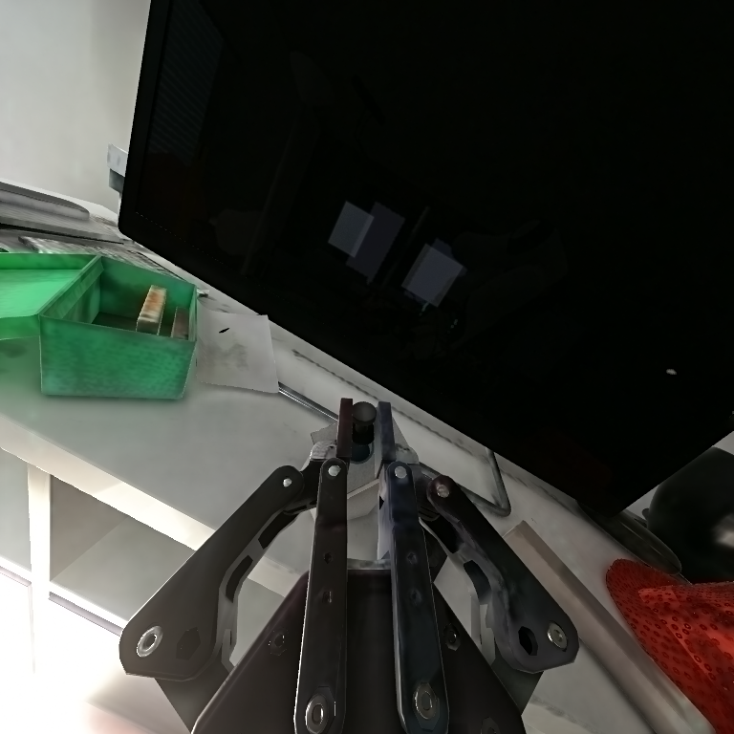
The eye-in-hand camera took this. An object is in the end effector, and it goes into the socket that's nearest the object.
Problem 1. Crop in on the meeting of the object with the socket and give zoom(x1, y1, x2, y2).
zoom(330, 380, 430, 480)
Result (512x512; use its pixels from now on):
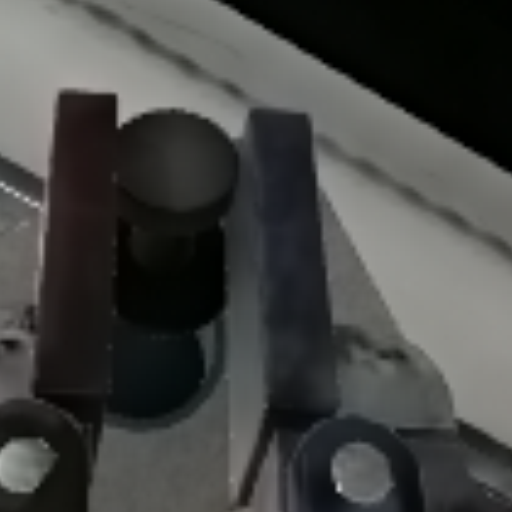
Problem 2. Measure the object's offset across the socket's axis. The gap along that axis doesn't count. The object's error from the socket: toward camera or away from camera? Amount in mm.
Away from camera, 3 mm.
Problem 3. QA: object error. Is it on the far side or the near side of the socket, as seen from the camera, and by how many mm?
Far side, 3 mm
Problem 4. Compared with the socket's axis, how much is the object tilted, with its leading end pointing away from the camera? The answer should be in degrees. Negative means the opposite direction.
-17
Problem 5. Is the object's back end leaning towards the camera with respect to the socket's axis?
No
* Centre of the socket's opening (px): (141,340)
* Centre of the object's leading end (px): (158,272)
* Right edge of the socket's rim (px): (214,355)
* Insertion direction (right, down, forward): [-0.09, 0.57, 0.81]
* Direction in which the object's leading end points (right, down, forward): [-0.10, 0.79, 0.60]
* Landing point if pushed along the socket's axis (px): (149,317)
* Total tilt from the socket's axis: 17°
